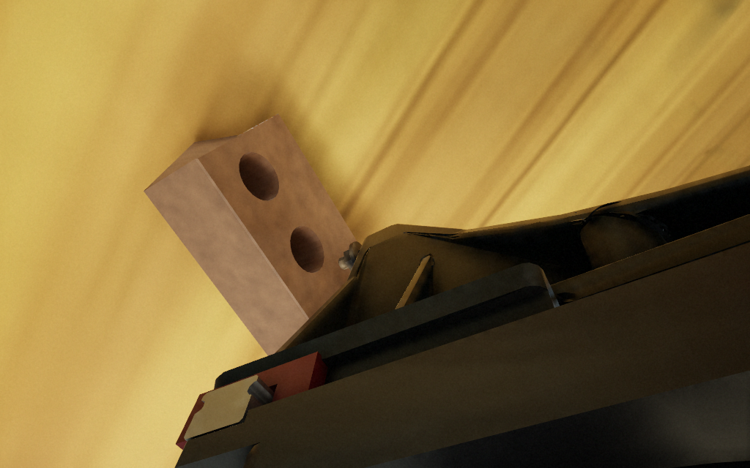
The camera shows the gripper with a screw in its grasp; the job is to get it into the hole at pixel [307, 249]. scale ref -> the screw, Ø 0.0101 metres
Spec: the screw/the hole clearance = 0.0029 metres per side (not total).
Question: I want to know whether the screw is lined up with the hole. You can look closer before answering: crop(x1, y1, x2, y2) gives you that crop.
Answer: crop(250, 220, 380, 350)
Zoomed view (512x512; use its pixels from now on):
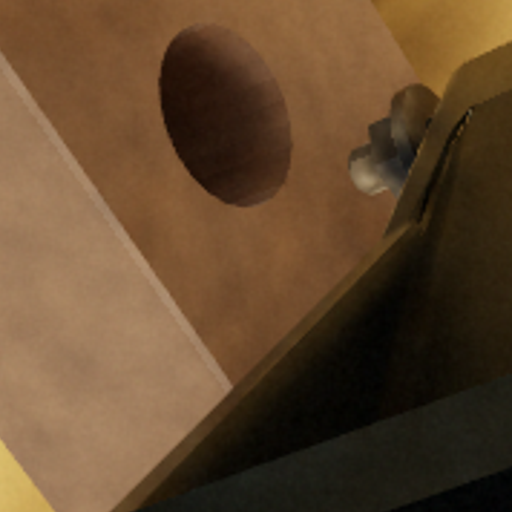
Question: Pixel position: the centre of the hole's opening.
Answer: [228, 114]
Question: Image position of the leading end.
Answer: [358, 173]
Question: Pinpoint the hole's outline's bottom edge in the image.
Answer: [261, 205]
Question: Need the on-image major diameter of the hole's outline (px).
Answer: 193 px
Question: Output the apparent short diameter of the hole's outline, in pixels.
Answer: 121 px
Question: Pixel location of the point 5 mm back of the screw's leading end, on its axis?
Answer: [409, 152]
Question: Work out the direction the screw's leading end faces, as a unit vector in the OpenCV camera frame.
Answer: [-0.86, 0.36, 0.36]
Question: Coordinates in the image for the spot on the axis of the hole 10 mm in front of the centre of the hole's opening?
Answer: [320, 78]
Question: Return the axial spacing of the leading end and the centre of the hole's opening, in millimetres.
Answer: 6.1 mm
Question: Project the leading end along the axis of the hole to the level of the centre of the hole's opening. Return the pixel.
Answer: [303, 192]
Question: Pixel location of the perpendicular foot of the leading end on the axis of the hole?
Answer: [283, 92]
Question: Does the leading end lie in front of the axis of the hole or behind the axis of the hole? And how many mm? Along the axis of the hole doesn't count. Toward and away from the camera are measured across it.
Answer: Behind, 6.0 mm
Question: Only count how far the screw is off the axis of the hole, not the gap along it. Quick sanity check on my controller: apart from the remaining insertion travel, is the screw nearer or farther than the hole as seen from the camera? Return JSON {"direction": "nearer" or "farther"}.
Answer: {"direction": "farther"}
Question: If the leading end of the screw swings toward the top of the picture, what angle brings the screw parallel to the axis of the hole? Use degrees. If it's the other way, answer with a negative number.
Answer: 2
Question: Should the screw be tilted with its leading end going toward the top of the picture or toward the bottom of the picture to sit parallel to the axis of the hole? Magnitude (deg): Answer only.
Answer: Up, 2 deg
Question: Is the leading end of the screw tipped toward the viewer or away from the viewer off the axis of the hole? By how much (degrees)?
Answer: Toward, 9 deg
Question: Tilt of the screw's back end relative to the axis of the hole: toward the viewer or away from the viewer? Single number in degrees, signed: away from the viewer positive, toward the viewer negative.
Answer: 9
